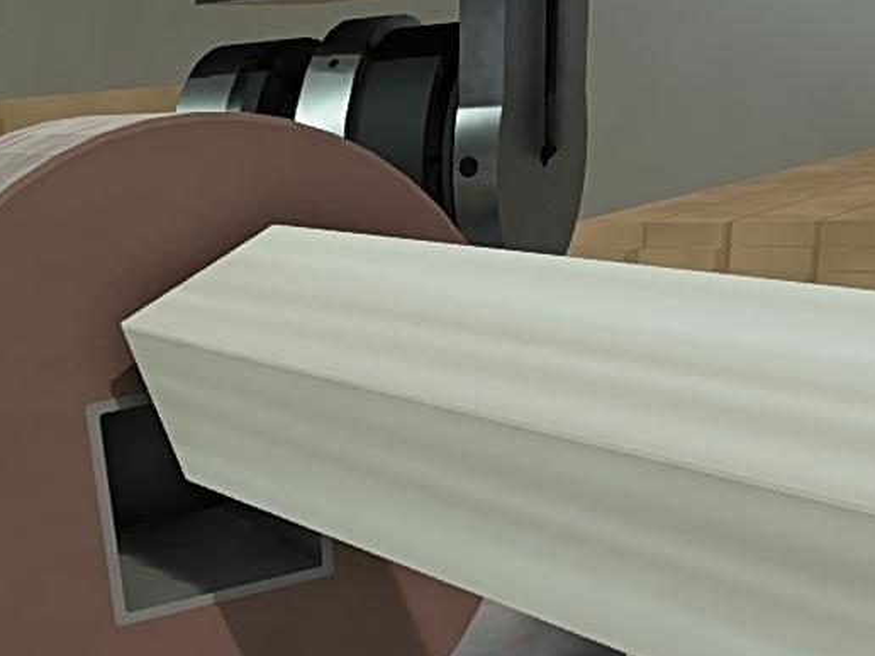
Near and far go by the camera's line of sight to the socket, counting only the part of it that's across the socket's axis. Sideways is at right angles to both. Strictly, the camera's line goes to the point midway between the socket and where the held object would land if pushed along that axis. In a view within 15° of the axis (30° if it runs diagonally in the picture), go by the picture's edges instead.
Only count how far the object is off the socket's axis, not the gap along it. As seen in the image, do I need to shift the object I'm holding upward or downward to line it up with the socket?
downward
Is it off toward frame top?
Yes
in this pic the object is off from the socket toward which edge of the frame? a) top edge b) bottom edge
a
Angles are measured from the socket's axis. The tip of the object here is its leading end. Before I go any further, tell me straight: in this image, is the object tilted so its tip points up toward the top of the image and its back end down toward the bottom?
No
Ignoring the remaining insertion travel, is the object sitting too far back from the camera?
No.
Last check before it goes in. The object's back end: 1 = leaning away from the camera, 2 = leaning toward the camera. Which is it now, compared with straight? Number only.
1
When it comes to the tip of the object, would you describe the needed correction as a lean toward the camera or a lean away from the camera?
Away
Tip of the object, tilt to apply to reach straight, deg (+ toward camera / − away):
-11°
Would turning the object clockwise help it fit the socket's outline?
Yes.
